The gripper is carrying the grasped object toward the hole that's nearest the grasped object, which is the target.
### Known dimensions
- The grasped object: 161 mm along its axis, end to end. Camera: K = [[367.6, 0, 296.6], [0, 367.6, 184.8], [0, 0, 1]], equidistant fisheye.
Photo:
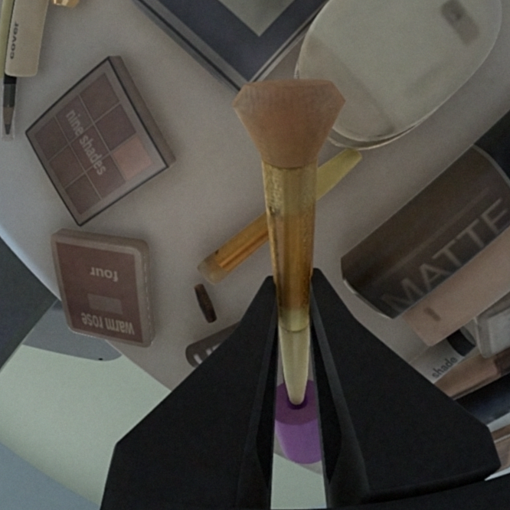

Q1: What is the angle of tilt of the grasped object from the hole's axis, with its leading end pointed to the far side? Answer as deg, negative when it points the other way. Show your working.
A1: If it were straight, the grasped object would be seen about 39° from end-on
It's seen about 20° from end-on
Its back end leans 39 - 20 = 19° to the near side, so its leading end points to the far side
=> +19
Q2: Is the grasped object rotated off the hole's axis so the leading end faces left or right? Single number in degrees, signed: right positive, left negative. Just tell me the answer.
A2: -3
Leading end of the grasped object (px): x=296, y=398
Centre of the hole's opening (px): x=297, y=400
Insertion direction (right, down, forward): [0.14, 0.94, 0.32]
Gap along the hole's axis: 1.8 mm
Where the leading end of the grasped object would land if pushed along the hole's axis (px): x=297, y=400
